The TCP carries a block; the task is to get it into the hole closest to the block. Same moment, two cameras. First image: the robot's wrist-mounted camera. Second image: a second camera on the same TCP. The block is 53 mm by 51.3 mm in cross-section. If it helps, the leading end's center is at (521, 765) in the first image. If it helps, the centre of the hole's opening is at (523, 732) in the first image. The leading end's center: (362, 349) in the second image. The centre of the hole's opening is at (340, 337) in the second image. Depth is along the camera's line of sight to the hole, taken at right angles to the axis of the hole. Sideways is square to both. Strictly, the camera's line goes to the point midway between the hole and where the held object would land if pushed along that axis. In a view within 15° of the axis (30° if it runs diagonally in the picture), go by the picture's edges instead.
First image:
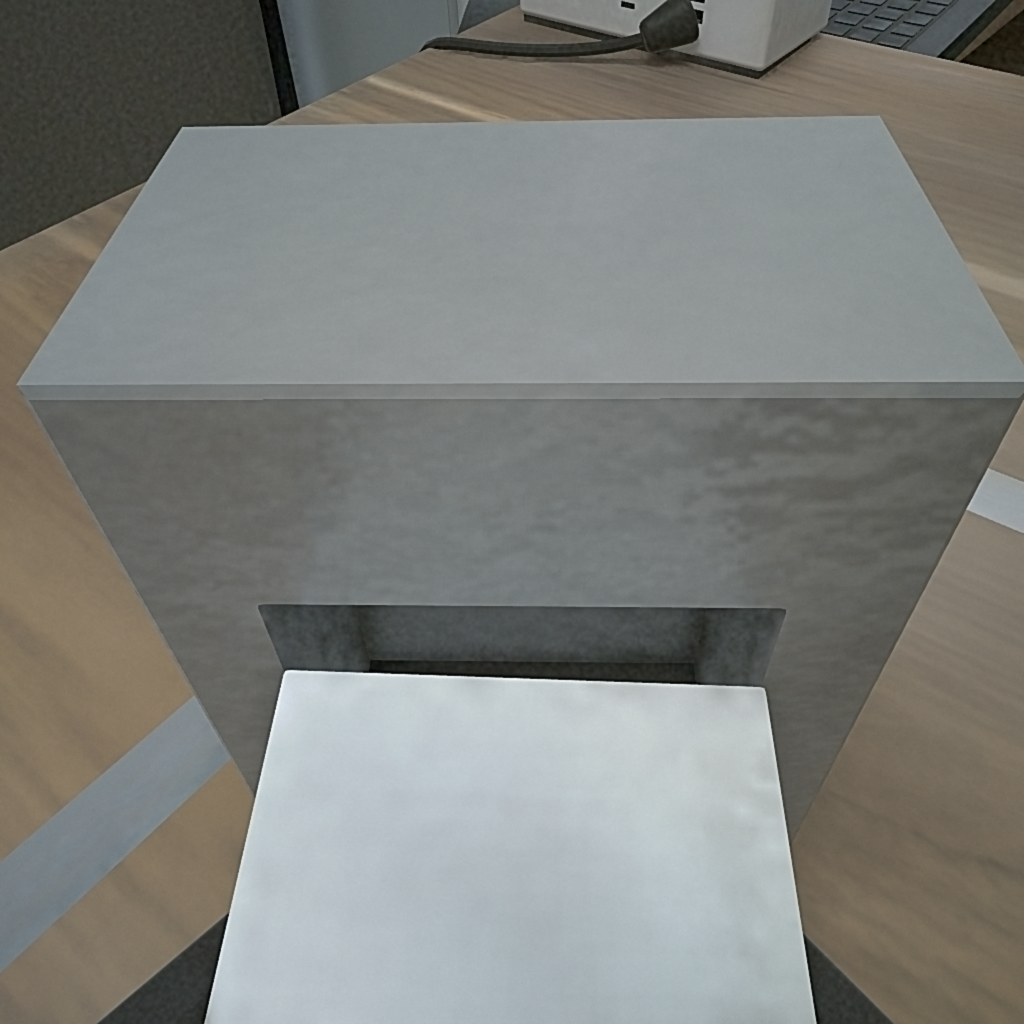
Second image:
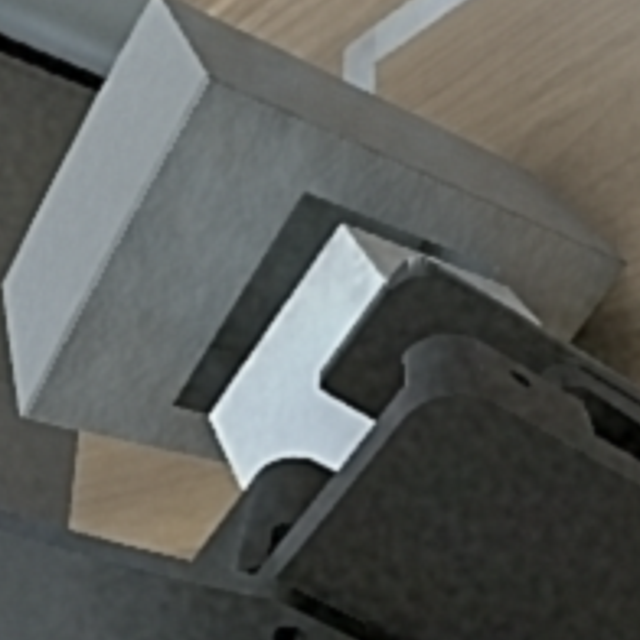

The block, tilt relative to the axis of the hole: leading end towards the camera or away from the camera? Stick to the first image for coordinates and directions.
Towards
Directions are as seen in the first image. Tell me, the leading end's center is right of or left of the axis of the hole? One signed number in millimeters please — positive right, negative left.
-0.2
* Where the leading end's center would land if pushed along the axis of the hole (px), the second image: (358, 343)
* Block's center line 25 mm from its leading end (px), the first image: (514, 974)
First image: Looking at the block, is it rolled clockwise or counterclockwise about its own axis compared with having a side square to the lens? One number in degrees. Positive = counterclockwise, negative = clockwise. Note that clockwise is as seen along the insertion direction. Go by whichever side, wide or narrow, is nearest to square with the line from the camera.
0
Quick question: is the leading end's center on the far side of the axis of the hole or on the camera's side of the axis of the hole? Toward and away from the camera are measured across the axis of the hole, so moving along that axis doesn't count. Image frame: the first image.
Far side
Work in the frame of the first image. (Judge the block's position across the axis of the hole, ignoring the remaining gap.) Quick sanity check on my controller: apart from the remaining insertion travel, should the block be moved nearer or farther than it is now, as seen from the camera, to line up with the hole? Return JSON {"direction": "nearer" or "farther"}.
{"direction": "nearer"}
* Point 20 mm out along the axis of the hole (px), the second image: (375, 395)
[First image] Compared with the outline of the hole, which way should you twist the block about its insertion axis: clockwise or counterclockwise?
Twist it counterclockwise.
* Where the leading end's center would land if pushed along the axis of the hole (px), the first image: (522, 751)
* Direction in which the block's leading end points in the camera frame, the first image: [0.04, -0.78, 0.62]
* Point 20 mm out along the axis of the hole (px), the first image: (519, 890)
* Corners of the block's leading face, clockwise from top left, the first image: (283, 664), (766, 681), (691, 837), (351, 824)
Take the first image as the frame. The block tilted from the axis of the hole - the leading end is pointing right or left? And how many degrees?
Right, 1°
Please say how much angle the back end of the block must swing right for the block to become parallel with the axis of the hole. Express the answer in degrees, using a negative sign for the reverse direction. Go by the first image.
1
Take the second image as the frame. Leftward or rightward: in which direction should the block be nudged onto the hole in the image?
Leftward
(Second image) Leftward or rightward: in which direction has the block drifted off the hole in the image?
Rightward
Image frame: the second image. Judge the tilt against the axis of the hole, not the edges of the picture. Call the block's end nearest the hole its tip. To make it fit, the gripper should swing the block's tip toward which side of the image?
Right
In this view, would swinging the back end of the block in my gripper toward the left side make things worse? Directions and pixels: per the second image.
No
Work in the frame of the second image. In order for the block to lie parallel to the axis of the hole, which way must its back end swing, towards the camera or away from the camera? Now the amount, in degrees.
Towards, 4°
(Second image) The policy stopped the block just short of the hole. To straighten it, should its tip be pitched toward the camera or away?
Its tip should be pitched away from the camera.
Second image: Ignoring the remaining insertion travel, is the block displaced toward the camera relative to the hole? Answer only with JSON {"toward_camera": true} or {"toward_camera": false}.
{"toward_camera": false}
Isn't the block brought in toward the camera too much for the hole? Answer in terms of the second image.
No
